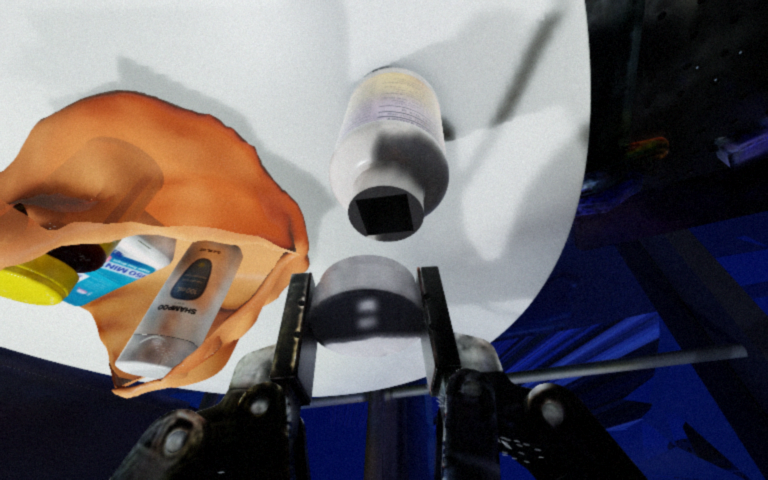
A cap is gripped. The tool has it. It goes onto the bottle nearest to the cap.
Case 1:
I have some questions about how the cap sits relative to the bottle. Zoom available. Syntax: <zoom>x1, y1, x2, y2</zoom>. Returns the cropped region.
<zoom>260, 90, 490, 320</zoom>
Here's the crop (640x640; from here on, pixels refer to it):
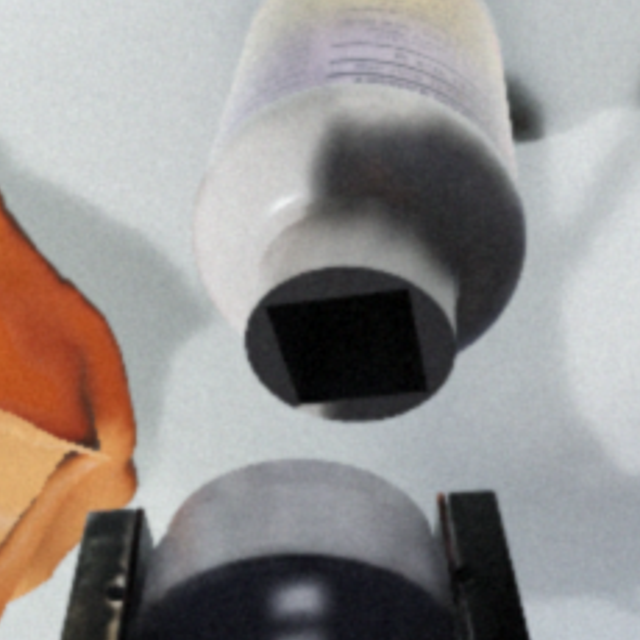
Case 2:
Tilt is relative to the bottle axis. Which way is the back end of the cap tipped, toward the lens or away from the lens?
Toward the lens
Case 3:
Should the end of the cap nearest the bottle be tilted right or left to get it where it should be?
right
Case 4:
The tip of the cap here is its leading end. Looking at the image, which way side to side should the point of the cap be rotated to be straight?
Right
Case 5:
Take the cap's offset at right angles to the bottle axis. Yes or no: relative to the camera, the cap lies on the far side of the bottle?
Yes
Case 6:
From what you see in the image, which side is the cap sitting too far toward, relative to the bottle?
The left
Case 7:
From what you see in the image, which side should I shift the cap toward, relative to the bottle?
The right
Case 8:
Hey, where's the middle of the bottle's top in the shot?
[349, 351]
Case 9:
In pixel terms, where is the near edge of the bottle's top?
[359, 265]
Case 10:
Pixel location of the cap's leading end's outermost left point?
[164, 552]
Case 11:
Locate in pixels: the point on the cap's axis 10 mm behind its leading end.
[299, 618]
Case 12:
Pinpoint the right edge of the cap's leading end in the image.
[433, 562]
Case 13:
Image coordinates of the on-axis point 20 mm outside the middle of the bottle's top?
[341, 452]
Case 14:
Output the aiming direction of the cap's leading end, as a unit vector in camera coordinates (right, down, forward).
[-0.02, -0.64, 0.77]
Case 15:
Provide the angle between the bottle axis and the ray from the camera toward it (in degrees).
43
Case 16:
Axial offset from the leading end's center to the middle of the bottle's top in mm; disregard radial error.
30.8 mm
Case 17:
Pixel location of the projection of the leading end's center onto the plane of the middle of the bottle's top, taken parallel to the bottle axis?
[318, 394]
